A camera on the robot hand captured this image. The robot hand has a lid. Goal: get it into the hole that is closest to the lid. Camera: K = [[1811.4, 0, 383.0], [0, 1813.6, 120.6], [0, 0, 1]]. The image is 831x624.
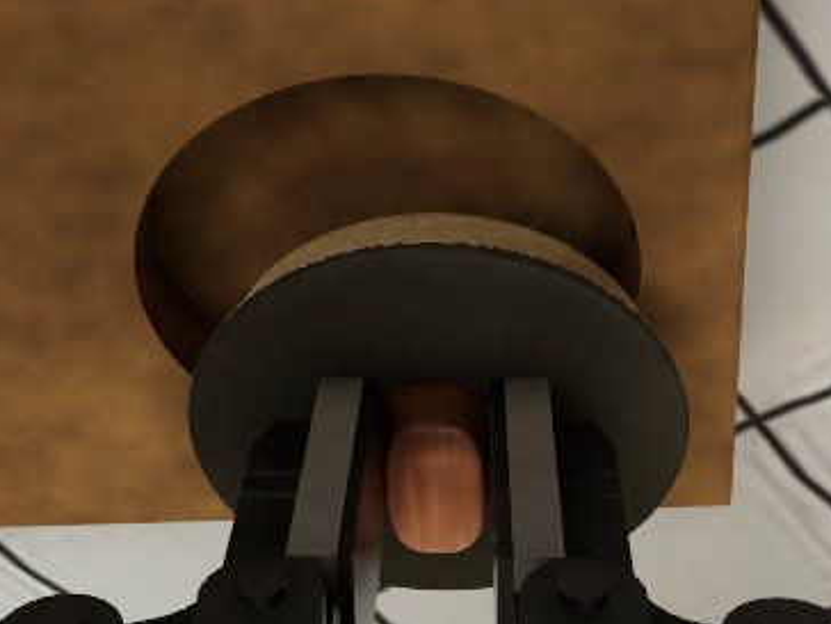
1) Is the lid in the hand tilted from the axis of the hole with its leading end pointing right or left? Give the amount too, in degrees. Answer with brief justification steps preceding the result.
Leading end at (439, 368)
20 mm back along its center line: (435, 494)
If it were straight, that would be at (438, 493)
The difference has a component of 3.2 px left
At about 8.64 px/mm, that's 3.2 / 8.64 = 0.4 mm
Its tail end leans asin(0.4 / 20) = 1° that way, so its leading end points right
Answer: right, 1 degree
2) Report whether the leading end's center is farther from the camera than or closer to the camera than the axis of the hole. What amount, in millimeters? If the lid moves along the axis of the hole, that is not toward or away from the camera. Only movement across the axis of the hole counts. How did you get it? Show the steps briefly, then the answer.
Leading end at (439, 368), hole at (386, 277)
Gap along the axis ≈ 3.1 mm
Pushed straight in, it lands at (439, 350)
Its miss has a component of 71.6 px farther from the camera
Scale that way ≈ 5.83 px/mm
Offset = 71.6 / 5.83 = 12.3 mm
Answer: farther, 12.3 mm
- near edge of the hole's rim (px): (388, 74)
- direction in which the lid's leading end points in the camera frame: [0.05, -0.62, 0.78]
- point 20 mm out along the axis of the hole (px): (381, 398)
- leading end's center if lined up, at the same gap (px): (385, 295)
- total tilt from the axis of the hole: 1 degree
